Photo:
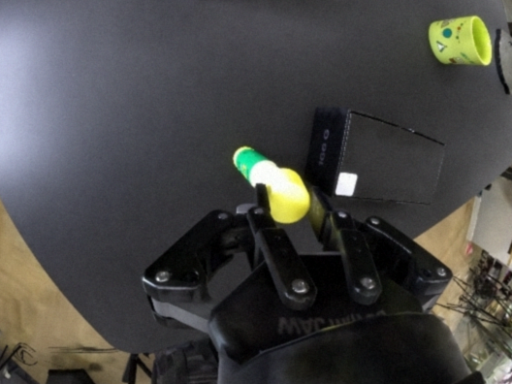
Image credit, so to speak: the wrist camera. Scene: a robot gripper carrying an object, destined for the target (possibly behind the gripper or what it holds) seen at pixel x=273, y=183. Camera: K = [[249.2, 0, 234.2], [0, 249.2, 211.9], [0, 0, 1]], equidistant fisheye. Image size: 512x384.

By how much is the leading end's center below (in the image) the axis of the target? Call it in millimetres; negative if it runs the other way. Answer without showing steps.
-3.0
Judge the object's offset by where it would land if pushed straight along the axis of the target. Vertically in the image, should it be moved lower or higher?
Lower
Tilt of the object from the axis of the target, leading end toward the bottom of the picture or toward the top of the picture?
up
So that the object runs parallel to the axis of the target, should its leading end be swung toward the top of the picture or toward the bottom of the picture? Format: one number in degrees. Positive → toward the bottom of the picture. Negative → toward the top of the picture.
+6.0
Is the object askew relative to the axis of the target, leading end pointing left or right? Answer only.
right
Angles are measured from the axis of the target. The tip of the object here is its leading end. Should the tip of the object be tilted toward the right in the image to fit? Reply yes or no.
no
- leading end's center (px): (282, 187)
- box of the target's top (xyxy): [259, 169, 287, 197]
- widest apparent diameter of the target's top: 29 px
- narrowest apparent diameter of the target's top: 26 px
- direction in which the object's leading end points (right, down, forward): [0.03, -0.49, 0.87]
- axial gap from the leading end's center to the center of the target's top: 19.3 mm
